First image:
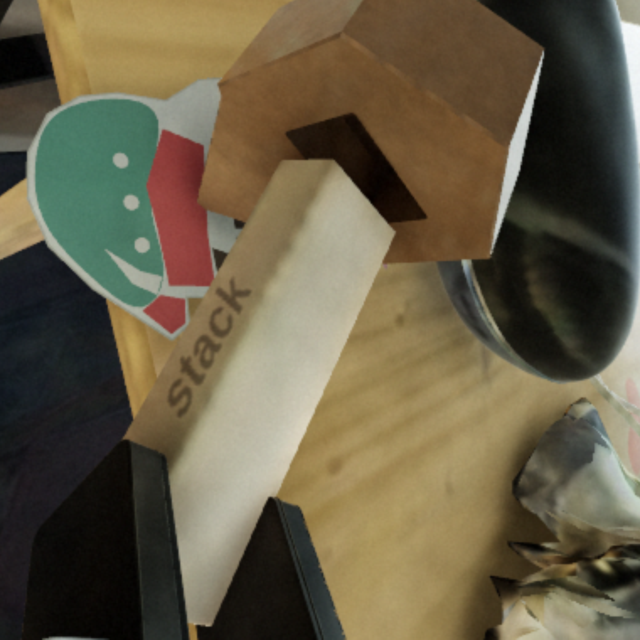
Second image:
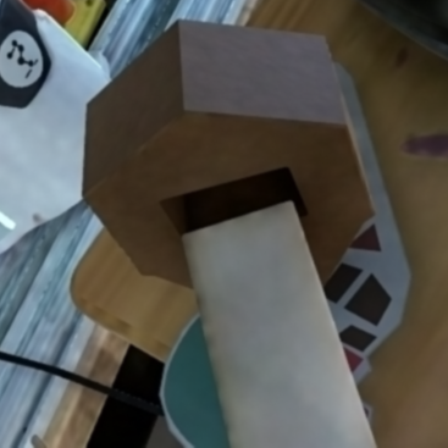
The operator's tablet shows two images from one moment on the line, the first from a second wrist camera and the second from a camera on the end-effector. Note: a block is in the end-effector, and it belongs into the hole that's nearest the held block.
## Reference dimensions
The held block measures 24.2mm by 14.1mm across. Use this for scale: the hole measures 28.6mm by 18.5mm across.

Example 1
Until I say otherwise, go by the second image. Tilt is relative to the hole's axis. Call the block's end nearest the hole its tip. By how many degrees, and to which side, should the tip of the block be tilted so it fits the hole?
8° to the right
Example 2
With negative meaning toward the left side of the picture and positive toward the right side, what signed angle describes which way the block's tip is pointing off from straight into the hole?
-8°
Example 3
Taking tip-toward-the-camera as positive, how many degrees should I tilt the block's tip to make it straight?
-5 degrees
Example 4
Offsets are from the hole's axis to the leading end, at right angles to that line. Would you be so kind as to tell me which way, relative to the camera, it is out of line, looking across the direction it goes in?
Away from the camera
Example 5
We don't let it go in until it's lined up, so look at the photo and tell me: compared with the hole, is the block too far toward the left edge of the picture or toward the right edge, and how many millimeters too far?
Toward the right edge, 0.9 mm
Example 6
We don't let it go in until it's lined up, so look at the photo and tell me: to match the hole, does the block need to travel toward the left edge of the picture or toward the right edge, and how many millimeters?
Toward the left edge, 0.9 mm
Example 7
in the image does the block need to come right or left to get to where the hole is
left
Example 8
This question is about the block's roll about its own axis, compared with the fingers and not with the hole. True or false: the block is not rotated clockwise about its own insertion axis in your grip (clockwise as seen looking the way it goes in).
False
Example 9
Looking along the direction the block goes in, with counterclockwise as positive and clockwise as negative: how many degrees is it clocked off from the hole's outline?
-6°
